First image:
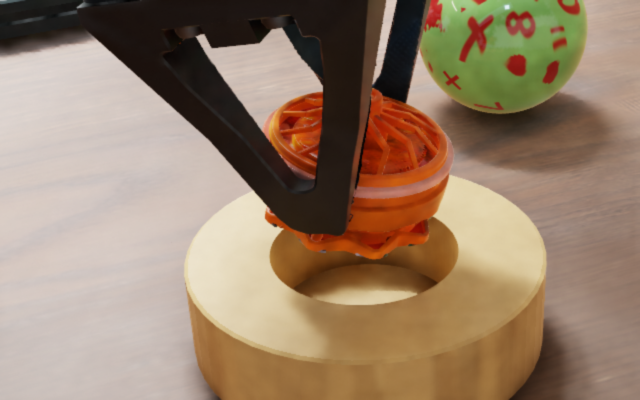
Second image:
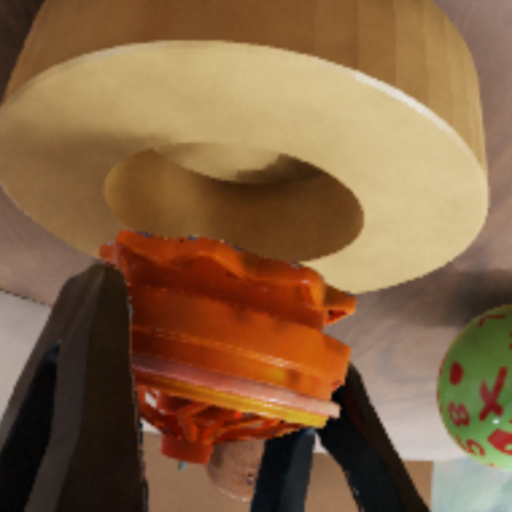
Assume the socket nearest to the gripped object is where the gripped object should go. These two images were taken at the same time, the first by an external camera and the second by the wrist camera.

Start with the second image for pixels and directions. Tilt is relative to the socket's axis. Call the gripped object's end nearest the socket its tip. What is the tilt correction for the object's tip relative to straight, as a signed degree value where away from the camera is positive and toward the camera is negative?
+8°
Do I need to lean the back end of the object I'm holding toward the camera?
Yes.
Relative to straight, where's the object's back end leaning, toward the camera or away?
It's leaning away from the camera.
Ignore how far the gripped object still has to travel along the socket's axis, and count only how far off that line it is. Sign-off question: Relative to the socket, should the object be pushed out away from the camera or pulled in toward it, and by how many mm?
Out away from the camera, 4 mm
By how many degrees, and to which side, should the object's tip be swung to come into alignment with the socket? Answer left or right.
6 degrees, left
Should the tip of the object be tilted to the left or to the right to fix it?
The tip should be tilted to the left.
